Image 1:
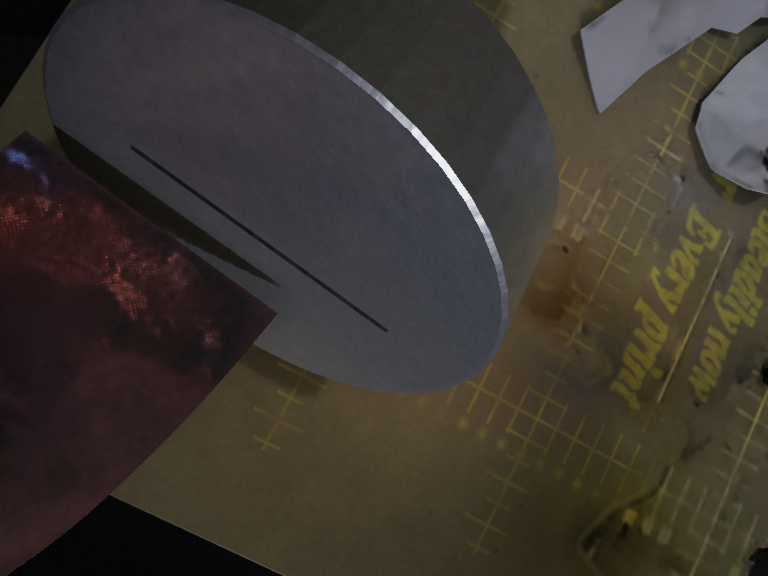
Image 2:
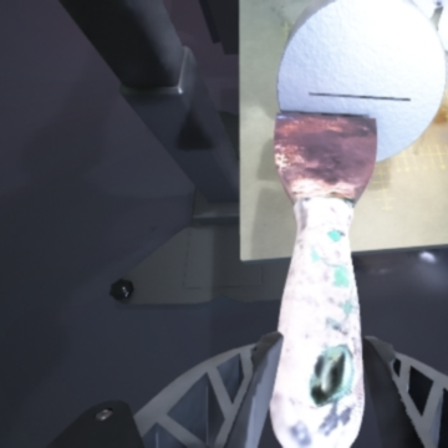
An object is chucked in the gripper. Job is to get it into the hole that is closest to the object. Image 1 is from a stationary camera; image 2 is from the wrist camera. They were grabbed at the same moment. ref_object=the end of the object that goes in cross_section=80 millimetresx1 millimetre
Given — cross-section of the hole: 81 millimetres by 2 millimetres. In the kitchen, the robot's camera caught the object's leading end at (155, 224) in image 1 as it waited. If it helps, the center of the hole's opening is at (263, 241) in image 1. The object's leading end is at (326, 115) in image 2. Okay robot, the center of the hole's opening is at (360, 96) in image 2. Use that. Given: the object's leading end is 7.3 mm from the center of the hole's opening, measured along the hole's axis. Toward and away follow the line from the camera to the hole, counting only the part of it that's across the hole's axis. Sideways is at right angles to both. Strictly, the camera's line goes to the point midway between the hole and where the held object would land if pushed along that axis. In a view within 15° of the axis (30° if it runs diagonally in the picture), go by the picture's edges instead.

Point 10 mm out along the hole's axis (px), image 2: (361, 102)
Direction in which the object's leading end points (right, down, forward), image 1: [0.45, -0.72, 0.52]
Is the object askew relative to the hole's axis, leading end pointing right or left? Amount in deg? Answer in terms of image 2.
Right, 1°
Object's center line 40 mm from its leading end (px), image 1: (44, 339)
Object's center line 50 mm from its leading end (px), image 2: (325, 151)
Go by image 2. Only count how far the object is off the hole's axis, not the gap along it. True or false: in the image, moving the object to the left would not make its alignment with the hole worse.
False
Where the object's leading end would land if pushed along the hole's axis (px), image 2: (326, 111)
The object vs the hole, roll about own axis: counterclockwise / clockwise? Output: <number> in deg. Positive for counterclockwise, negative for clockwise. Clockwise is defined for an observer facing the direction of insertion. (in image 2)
0
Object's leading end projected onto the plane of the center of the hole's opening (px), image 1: (172, 206)
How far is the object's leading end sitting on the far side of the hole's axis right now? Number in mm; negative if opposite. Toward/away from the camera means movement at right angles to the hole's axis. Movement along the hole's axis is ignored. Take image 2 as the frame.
8.5
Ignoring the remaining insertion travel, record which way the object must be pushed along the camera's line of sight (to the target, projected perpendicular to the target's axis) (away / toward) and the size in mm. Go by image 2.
Toward, 8.5 mm
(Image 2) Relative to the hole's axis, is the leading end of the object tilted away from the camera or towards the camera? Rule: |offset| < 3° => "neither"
neither
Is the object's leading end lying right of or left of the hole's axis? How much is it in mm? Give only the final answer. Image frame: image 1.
Left, 23.5 mm
